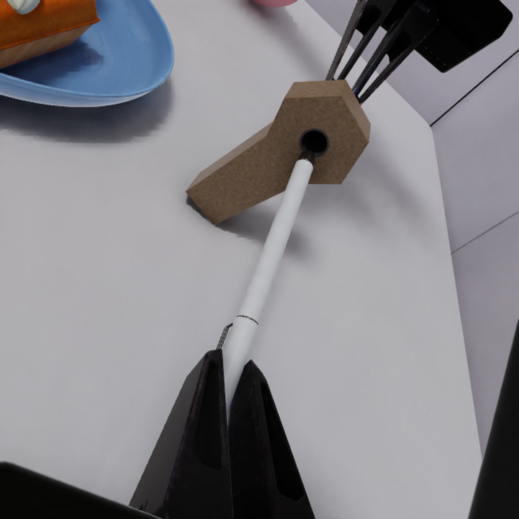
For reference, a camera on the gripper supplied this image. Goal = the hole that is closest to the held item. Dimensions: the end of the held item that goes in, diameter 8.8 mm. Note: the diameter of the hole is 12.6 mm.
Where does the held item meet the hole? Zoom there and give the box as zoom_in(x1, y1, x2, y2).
zoom_in(260, 120, 360, 220)
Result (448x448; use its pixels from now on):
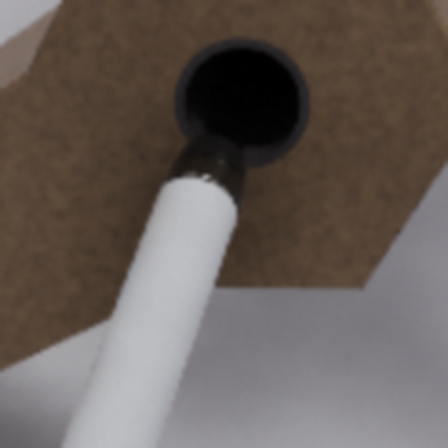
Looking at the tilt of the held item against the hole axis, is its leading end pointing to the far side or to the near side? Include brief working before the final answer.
Leading end at [219, 147]
30 mm back along its center line: [141, 357]
If it were straight, that would be at [173, 278]
The difference has a component of 95.2 px to the far side
At about 9.0 px/mm, that's 95.2 / 9.0 = 10.6 mm
Its back end leans asin(10.6 / 30) = 21° that way, so its leading end points to the near side
Answer: Near side
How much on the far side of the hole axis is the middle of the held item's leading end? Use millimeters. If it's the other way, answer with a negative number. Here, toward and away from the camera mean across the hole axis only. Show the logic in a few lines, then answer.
Leading end at [219, 147], hole at [241, 104]
Gap along the axis ≈ 5.0 mm
Pushed straight in, it lands at [226, 128]
Its miss has a component of 27.3 px to the far side
Scale that way ≈ 8.76 px/mm
Offset = 27.3 / 8.76 = 3.1 mm
Answer: 3.1
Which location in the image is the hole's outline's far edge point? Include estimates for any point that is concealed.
[223, 156]
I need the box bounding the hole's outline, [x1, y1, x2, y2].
[184, 48, 300, 159]
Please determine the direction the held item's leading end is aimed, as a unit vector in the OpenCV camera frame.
[0.31, -0.82, 0.48]
